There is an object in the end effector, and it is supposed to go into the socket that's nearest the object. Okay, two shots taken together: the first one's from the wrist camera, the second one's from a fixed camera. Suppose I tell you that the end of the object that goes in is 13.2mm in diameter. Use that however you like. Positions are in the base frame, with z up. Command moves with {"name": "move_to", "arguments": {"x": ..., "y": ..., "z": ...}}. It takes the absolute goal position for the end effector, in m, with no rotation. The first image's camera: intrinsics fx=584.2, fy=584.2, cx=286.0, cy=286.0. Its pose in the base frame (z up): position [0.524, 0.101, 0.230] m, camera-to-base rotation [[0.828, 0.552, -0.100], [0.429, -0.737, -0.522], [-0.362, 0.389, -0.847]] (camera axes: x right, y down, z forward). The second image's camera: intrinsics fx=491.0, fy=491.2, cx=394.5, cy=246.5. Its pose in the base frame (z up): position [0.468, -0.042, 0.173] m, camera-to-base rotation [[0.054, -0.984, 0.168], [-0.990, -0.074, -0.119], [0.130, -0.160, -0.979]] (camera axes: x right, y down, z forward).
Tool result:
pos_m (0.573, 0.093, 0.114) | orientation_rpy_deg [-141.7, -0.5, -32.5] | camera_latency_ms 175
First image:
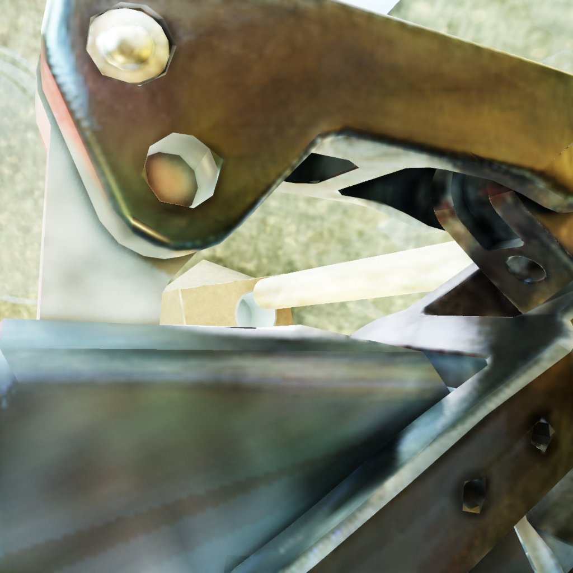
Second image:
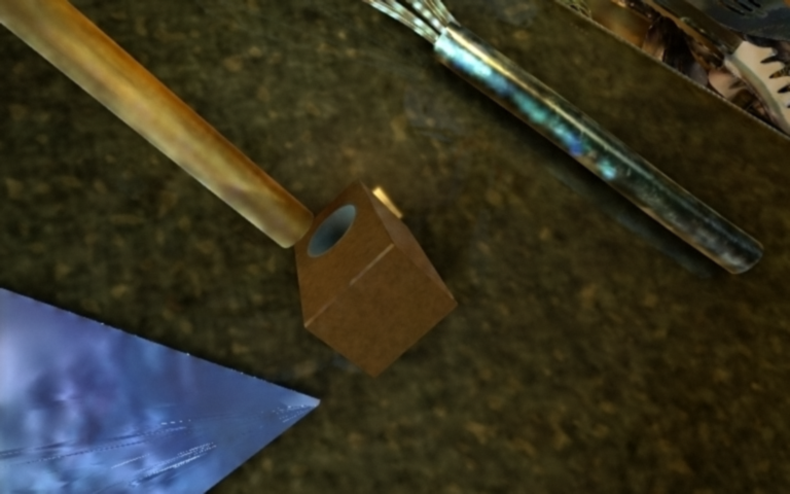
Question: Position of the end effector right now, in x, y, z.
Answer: (0.573, 0.093, 0.114)

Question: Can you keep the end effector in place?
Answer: {"name": "move_to", "arguments": {"x": 0.573, "y": 0.093, "z": 0.114}}

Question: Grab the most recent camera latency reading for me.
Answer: 175 ms
